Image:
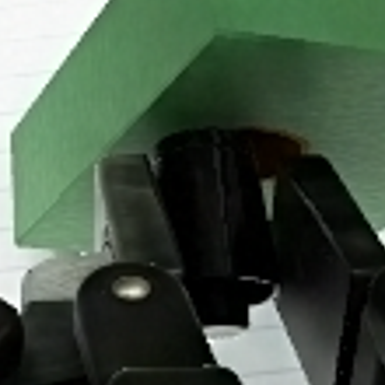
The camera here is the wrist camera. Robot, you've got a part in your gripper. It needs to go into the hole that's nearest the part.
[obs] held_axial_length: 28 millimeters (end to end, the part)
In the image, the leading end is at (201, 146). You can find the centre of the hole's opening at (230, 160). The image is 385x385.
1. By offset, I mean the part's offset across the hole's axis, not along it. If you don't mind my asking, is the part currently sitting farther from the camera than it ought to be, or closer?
closer
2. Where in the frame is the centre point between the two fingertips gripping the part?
(205, 211)
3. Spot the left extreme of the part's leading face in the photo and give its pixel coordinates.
(151, 151)
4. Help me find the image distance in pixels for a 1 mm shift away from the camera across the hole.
2.5
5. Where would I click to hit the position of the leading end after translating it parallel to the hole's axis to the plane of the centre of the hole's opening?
(200, 134)
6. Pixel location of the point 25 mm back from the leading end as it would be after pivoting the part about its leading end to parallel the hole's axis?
(220, 309)
